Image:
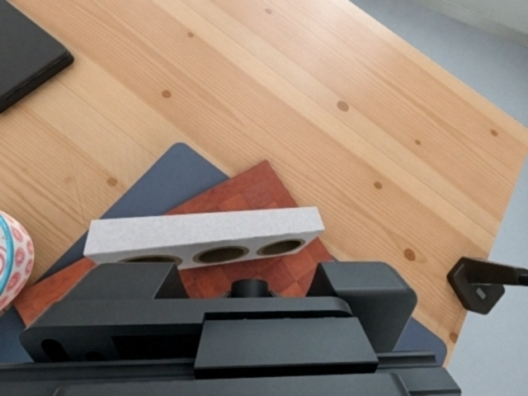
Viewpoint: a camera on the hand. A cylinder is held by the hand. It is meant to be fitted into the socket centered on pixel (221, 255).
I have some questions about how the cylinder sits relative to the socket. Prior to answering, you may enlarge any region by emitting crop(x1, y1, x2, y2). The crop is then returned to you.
crop(170, 180, 320, 330)
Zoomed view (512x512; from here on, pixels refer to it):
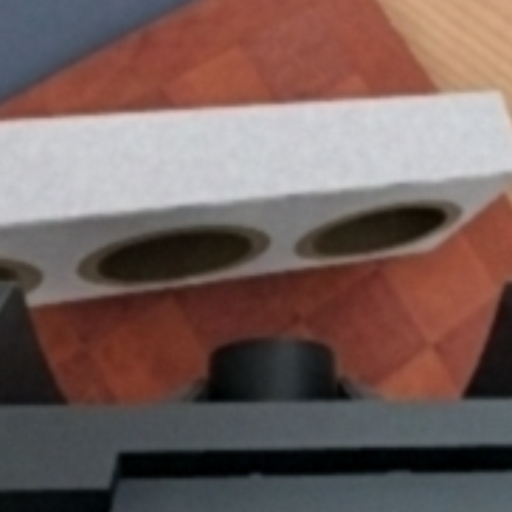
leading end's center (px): (273, 356)
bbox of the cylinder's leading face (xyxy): [208, 336, 337, 374]
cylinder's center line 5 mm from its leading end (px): (273, 380)
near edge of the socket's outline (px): (169, 235)
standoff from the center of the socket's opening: 23 mm
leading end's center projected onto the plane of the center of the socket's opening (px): (257, 254)
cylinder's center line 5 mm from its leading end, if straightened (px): (277, 380)
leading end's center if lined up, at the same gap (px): (187, 368)
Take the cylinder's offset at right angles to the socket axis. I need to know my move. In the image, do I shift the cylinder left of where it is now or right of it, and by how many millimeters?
Left of it, 18 mm
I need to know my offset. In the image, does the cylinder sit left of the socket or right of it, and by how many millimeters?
Right of it, 18 mm
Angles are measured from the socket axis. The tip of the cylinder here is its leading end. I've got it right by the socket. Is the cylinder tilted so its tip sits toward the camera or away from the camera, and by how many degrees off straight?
Tip away from the camera, 7.9°
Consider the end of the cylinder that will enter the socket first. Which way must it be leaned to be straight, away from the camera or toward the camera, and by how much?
Toward the camera, 7.9°
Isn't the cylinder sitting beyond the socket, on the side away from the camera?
Yes
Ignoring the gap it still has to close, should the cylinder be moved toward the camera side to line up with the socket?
Yes
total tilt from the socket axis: 12.9 deg
